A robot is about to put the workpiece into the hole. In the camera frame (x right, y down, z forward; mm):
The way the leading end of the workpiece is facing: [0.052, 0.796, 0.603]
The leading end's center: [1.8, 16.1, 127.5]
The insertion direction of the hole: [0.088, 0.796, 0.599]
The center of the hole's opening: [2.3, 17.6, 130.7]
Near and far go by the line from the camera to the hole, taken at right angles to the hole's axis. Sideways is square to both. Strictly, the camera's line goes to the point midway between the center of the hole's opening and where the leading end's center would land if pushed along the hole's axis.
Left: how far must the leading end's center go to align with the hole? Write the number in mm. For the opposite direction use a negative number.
-0.4
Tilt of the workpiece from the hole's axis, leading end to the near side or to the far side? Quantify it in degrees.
0°
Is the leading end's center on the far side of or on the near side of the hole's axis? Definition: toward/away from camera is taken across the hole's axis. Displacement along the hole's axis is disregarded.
Near side
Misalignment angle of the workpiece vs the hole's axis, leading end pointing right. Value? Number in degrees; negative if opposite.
-2
